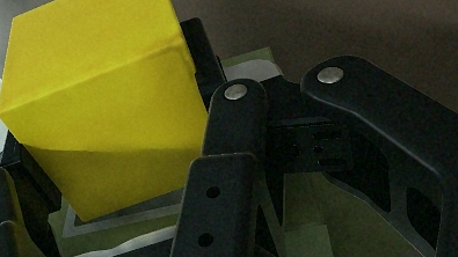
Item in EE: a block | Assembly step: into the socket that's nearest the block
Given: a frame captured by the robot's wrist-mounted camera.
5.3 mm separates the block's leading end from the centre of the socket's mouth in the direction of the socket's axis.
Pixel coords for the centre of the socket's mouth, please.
(150, 153)

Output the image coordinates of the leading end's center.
(146, 143)

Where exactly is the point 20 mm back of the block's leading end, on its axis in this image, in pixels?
(124, 101)

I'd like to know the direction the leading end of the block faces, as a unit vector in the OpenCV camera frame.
[0.34, 0.68, 0.65]

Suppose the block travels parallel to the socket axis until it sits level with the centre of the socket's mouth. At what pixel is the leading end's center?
(152, 154)

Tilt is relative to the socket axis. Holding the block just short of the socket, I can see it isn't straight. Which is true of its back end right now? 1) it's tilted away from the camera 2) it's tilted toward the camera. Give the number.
2

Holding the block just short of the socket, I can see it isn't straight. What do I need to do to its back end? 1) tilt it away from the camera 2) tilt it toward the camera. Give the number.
1

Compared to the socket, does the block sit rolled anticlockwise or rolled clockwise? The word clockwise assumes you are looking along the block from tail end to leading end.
Anticlockwise

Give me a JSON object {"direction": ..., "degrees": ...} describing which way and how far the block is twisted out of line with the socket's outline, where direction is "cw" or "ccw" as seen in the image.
{"direction": "ccw", "degrees": 9}

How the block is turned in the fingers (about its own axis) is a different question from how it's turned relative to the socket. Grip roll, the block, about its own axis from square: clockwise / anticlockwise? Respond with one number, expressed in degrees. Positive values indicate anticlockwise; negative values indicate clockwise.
2

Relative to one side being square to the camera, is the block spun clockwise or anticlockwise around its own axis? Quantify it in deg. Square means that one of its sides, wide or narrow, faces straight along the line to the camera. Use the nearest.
12° clockwise

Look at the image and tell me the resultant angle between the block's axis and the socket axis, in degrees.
5
